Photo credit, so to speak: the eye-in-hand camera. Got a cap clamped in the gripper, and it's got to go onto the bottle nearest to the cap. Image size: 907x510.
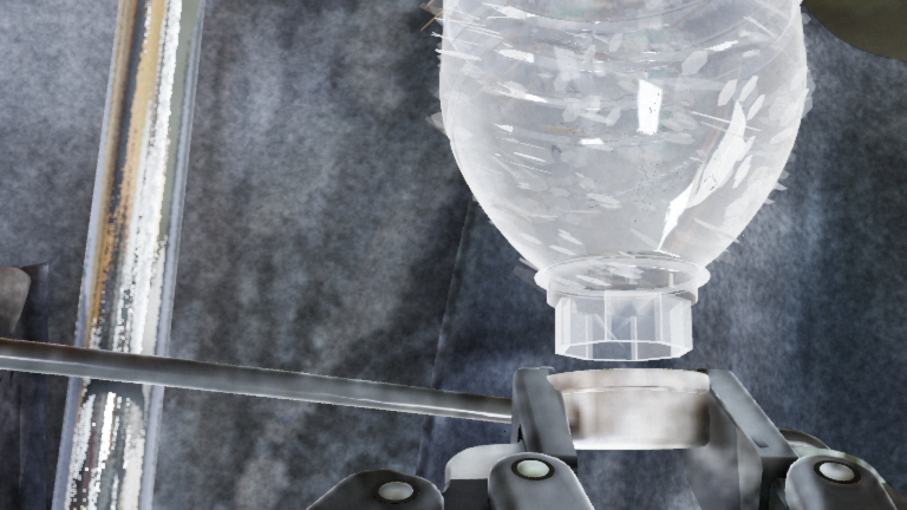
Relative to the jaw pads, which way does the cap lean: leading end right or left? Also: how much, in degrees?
Left, 1 degree
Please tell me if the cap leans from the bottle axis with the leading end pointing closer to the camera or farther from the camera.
Closer
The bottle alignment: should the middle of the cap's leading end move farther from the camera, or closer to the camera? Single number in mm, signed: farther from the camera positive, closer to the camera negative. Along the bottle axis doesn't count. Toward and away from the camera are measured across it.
-7.0
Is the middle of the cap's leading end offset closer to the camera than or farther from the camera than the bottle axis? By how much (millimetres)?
Farther, 7.0 mm
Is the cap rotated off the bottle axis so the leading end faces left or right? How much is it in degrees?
Left, 1 degree
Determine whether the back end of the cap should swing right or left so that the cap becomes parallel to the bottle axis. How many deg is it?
Left, 1 degree
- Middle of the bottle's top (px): (622, 351)
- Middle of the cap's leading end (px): (624, 377)
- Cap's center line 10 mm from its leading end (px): (627, 435)
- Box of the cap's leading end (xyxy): [543, 368, 708, 385]
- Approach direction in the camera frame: [0.03, -0.97, 0.26]
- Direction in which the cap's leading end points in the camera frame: [0.00, -0.97, 0.24]
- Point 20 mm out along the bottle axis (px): (624, 472)
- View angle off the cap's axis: 84 degrees
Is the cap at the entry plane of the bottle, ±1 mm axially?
No
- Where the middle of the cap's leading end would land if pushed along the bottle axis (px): (624, 357)
